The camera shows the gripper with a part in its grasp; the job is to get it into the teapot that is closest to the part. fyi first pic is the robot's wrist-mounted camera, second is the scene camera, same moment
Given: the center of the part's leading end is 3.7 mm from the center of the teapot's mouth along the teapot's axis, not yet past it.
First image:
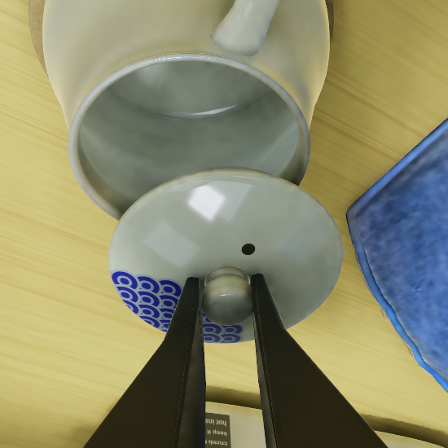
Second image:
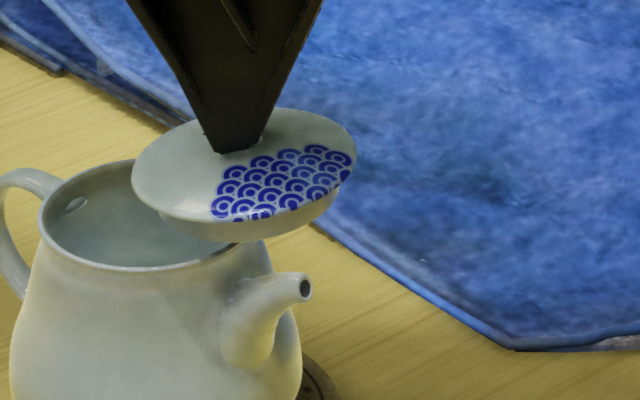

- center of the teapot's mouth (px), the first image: (191, 157)
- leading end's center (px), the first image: (225, 237)
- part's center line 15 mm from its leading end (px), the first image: (227, 274)
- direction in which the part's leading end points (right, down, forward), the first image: [-0.06, -0.66, 0.75]
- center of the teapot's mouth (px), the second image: (147, 211)
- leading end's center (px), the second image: (248, 197)
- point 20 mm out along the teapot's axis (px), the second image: (144, 149)
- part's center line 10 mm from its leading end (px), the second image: (244, 166)
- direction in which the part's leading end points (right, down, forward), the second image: [0.11, 0.86, 0.49]
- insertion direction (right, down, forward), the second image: [0.01, 0.86, 0.51]
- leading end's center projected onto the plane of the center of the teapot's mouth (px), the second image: (249, 208)
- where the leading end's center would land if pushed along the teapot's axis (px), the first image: (224, 228)
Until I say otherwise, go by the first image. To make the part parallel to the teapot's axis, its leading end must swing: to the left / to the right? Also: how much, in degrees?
1° left
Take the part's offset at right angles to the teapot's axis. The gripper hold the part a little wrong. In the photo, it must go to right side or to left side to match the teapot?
Left side
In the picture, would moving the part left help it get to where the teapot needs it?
Yes
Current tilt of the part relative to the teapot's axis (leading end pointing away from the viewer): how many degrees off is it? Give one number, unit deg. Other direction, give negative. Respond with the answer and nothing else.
6
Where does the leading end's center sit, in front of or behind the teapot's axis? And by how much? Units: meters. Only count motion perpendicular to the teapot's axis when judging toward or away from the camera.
0.0272 m behind
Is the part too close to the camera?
No.
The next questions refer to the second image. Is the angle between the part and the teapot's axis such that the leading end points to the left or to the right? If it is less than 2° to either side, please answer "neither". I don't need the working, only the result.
right
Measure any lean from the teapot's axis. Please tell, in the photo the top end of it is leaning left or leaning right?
left
